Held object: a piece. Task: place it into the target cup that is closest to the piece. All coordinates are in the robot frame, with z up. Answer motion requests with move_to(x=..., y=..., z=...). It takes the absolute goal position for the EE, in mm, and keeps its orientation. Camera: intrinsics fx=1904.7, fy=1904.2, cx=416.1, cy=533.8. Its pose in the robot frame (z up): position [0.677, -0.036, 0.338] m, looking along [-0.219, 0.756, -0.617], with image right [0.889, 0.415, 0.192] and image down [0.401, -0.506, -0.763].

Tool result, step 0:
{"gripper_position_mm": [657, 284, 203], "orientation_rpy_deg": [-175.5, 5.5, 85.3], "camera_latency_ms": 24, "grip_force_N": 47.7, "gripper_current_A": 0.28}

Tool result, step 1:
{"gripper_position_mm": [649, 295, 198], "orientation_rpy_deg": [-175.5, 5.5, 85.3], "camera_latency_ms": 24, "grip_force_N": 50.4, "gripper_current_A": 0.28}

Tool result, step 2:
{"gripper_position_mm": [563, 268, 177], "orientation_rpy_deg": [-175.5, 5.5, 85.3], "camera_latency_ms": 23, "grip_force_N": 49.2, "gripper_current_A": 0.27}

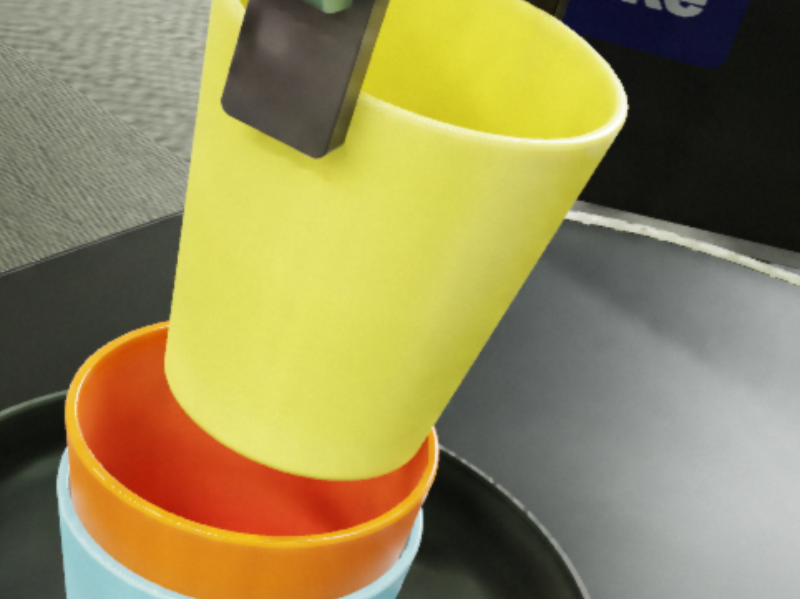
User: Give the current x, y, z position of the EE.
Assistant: [563, 268, 177]

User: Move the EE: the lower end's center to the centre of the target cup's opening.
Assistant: move_to(x=556, y=266, z=169)
